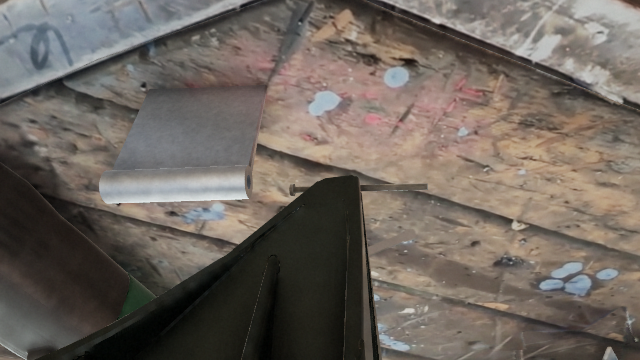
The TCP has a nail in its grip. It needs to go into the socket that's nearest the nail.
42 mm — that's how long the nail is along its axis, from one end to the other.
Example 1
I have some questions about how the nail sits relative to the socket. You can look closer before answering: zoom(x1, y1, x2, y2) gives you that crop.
zoom(210, 70, 400, 260)
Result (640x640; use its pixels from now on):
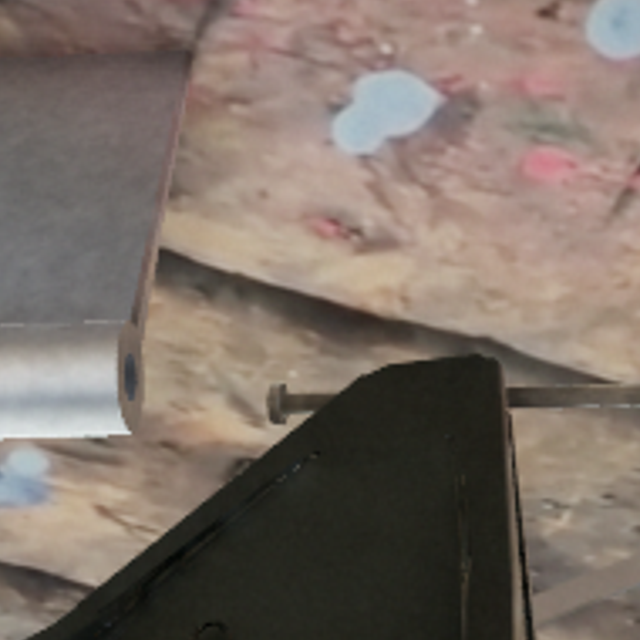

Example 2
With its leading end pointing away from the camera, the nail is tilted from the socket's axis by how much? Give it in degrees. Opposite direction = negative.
+7

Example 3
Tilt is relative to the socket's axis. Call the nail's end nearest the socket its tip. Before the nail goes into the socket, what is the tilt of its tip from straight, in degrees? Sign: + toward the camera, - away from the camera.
-7°
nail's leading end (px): (273,404)
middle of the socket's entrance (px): (130,376)
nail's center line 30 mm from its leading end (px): (598,396)
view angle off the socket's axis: 76°
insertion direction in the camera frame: [-0.99, 0.04, 0.11]
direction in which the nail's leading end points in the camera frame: [-0.97, 0.03, 0.23]
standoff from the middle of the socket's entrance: 14.1 mm
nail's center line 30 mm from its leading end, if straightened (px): (600,393)
